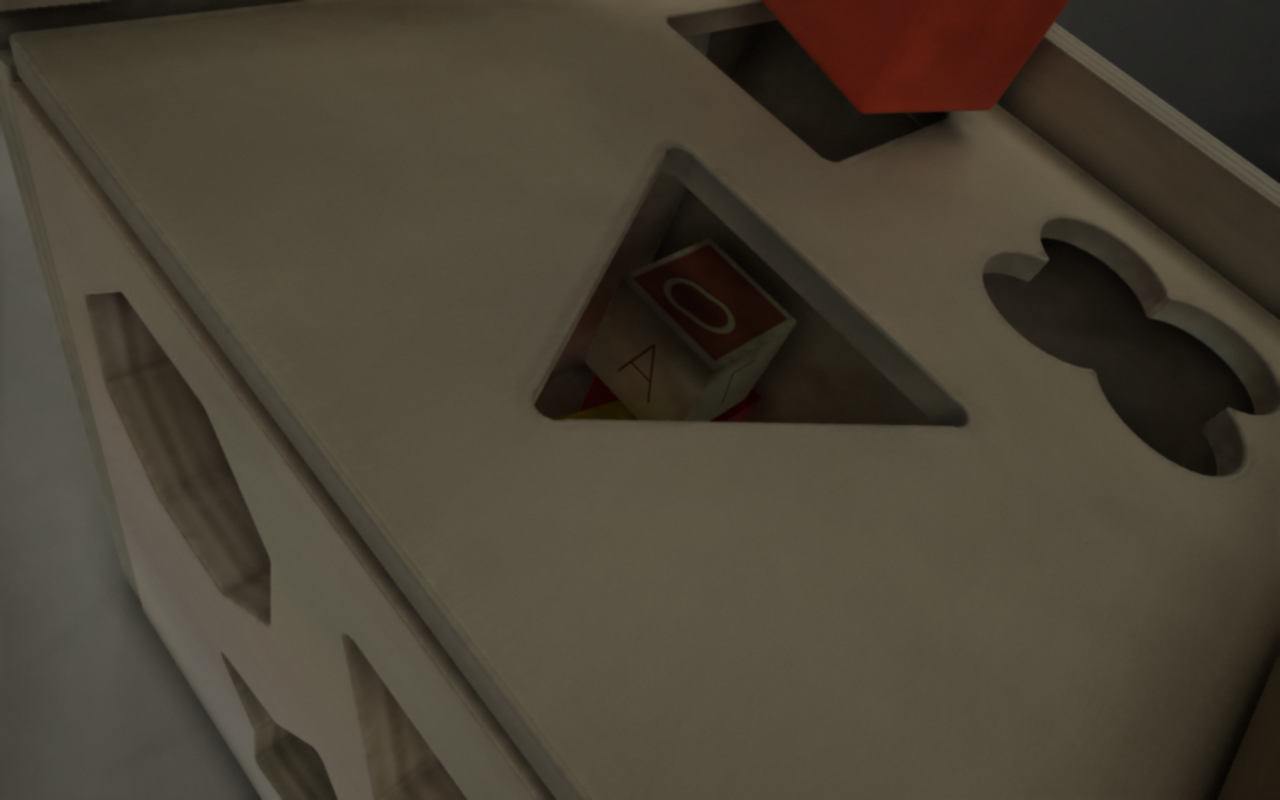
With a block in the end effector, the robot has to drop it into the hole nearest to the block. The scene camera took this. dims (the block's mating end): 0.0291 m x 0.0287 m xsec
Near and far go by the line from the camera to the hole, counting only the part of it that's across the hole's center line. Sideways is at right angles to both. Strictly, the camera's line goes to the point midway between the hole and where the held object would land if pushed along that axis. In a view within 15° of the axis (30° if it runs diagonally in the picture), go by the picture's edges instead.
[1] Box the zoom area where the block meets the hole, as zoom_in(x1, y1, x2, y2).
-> zoom_in(590, 0, 1240, 650)
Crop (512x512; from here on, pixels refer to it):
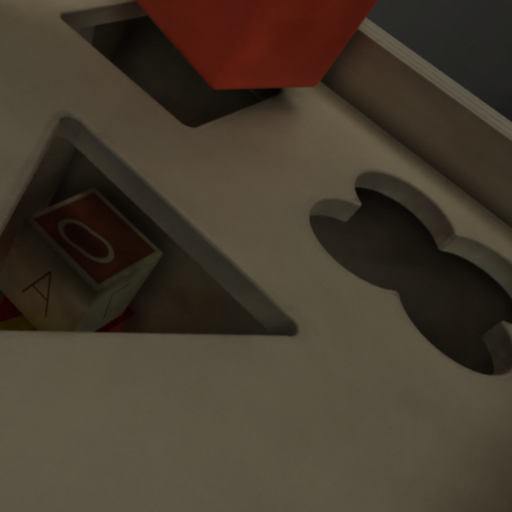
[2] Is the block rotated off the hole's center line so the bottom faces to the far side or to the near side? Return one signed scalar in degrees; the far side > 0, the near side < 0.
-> 0
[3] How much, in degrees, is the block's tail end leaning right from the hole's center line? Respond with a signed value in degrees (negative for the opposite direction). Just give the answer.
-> 0
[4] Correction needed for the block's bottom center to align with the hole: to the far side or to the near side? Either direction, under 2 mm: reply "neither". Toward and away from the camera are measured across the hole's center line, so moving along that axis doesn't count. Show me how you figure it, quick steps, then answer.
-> Bottom at (223, 44), hole at (175, 54)
Gap along the axis ≈ 4.3 mm
Pushed straight in, it lands at (212, 64)
Its miss has a component of 9.7 px to the far side
Scale that way ≈ 2.21 px/mm
Offset = 9.7 / 2.21 = 4.4 mm
Answer: Near side
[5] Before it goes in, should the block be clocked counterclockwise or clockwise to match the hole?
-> counterclockwise
